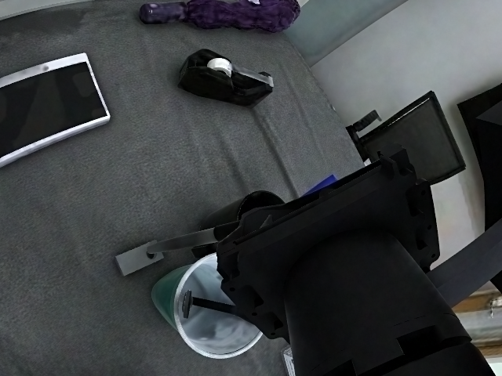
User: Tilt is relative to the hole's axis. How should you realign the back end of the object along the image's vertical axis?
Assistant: Tilt it down
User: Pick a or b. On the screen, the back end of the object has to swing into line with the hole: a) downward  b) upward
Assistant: a
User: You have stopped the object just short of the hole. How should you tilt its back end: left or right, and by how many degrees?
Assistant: Left, 19°
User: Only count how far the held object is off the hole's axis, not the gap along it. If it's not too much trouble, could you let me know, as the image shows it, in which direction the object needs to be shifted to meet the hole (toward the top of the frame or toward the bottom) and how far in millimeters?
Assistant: Toward the bottom of the frame, 2.8 mm
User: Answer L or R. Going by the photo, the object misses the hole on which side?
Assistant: L
